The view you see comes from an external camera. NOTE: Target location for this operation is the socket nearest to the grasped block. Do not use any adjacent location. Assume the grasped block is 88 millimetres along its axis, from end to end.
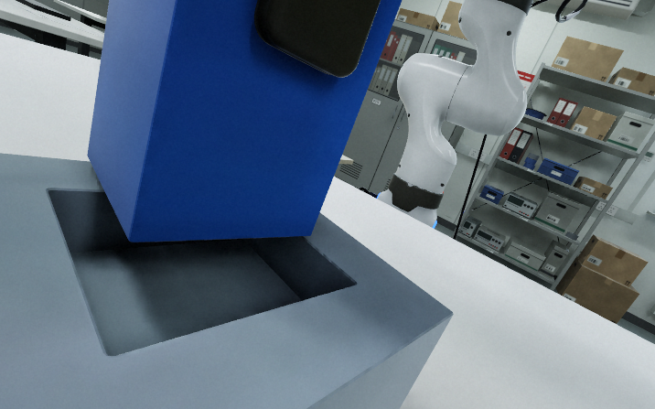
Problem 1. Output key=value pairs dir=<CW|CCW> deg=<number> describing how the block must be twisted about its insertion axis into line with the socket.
dir=CCW deg=2

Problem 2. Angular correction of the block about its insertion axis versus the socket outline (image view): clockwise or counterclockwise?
counterclockwise

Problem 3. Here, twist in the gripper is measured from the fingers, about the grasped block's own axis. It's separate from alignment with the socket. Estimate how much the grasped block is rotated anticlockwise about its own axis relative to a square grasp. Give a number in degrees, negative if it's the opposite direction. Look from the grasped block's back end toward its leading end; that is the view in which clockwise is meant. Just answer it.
-1

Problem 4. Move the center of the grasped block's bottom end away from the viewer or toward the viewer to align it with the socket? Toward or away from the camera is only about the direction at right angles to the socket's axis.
toward

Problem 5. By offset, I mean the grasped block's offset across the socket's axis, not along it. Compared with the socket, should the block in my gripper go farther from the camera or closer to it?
It should go closer to the camera.

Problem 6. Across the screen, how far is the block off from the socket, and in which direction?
5 mm to the left

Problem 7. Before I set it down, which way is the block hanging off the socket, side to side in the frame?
Left

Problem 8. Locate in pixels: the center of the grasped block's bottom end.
[205, 198]

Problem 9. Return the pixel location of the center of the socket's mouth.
[215, 240]

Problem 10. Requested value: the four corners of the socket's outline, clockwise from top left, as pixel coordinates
[45, 188], [255, 196], [358, 283], [106, 357]

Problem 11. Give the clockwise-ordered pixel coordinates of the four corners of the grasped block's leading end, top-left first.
[86, 155], [242, 175], [311, 236], [129, 244]

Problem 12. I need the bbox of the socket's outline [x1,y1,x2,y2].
[45, 188, 358, 357]

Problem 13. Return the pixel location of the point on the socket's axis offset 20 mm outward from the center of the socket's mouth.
[236, 161]

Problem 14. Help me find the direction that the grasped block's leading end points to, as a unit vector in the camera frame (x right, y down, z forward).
[-0.38, 0.88, 0.28]

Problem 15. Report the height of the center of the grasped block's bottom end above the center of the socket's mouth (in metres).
0.002 m

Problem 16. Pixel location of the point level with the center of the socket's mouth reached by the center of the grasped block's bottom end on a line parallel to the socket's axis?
[203, 204]
